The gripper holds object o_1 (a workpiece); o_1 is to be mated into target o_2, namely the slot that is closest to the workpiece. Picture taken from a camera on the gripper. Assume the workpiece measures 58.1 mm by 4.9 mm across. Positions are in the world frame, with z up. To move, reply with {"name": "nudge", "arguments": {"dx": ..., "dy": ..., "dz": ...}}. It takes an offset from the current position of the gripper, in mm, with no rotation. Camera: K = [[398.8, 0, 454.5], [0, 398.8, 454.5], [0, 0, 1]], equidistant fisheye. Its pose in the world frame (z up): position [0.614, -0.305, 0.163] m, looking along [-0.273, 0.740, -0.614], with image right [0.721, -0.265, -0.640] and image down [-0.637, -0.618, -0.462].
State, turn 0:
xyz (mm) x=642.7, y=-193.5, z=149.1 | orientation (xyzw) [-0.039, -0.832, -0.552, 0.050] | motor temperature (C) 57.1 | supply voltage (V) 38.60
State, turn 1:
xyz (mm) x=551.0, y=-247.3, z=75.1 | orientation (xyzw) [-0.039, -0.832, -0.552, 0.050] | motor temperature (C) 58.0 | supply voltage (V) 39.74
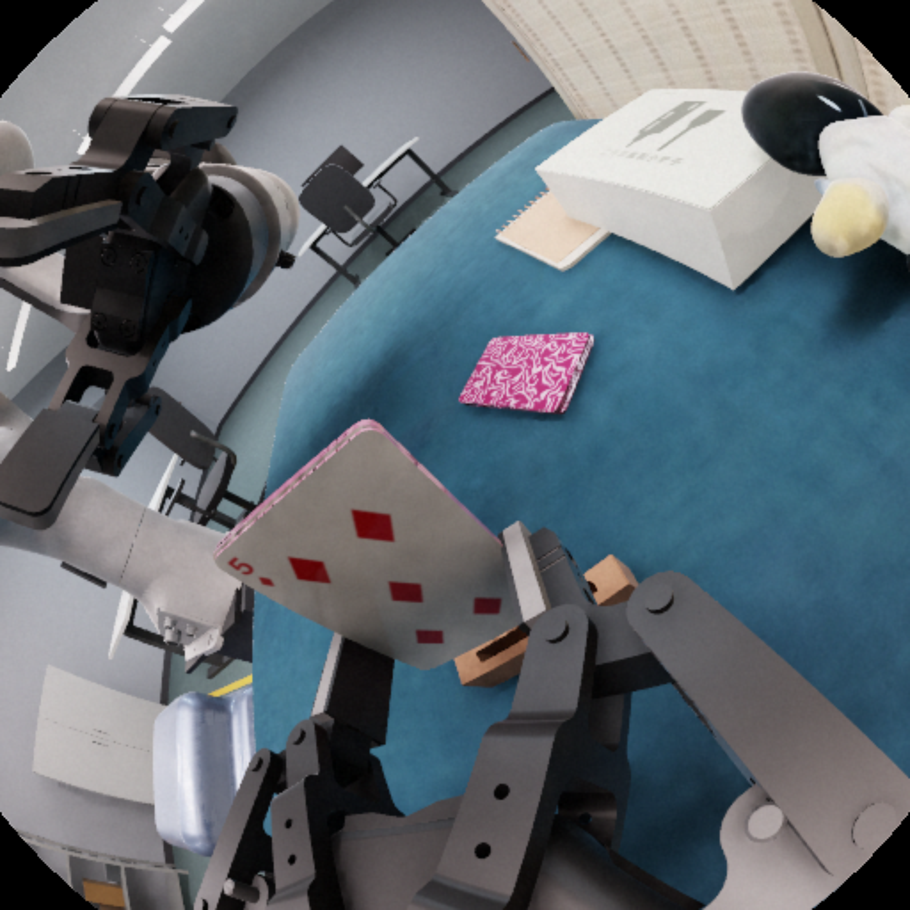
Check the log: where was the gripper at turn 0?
x=642.7, y=-193.5, z=149.1
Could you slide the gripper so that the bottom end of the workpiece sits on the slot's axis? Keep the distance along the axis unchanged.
{"name": "nudge", "arguments": {"dx": 6.3, "dy": 4.7, "dz": 0.0}}
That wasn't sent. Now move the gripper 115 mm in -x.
{"name": "nudge", "arguments": {"dx": -115.0, "dy": 0.0, "dz": 0.0}}
